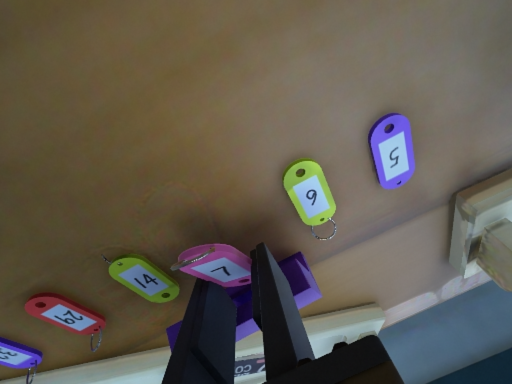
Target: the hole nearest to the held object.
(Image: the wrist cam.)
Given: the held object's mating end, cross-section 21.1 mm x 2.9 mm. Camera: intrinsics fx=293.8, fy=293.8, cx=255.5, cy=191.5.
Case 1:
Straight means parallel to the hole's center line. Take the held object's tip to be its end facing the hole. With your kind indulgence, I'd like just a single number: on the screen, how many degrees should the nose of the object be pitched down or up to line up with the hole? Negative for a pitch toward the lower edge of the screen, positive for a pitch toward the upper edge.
+2°
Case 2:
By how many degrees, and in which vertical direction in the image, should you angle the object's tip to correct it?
2° up
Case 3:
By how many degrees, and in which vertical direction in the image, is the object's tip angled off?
2° down
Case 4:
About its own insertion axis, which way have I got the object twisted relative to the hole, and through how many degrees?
Clockwise, through 12 degrees.
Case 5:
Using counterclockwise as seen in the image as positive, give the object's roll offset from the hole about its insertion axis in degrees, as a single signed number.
-12
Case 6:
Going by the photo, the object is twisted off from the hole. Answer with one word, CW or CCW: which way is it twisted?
CW
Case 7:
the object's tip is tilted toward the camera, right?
yes
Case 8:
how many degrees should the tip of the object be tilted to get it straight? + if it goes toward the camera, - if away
-3°
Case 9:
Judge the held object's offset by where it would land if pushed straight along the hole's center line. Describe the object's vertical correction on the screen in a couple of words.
Move it down
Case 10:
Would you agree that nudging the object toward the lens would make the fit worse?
No
